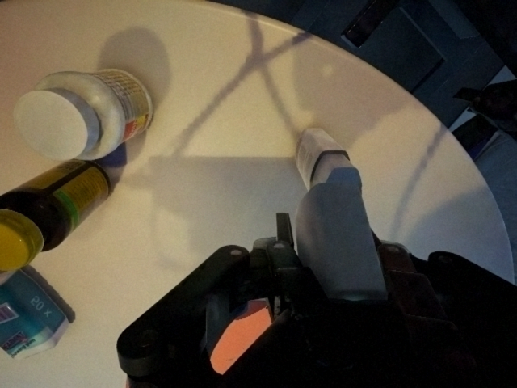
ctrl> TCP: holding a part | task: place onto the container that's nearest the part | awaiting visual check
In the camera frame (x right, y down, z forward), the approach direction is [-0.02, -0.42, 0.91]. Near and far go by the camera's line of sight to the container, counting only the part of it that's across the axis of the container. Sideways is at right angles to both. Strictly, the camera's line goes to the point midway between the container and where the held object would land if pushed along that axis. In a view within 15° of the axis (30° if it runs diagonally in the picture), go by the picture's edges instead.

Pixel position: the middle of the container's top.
(341, 198)
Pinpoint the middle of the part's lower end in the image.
(326, 213)
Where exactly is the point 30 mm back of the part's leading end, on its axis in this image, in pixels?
(337, 276)
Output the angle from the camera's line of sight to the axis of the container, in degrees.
31°
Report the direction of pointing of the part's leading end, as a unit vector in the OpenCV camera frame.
[-0.01, -0.80, 0.60]
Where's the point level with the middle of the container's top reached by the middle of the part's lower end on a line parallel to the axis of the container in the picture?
(310, 179)
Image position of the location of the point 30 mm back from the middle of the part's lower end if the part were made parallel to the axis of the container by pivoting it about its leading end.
(345, 252)
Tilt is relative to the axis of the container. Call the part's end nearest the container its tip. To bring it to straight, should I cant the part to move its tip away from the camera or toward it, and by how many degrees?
Tip away from the camera, 24°
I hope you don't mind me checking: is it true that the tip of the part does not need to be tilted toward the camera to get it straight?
Yes
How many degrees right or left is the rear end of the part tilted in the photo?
15° left.
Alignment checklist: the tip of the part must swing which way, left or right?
left
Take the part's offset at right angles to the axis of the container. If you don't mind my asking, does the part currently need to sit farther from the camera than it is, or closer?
farther
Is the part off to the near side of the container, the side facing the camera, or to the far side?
near
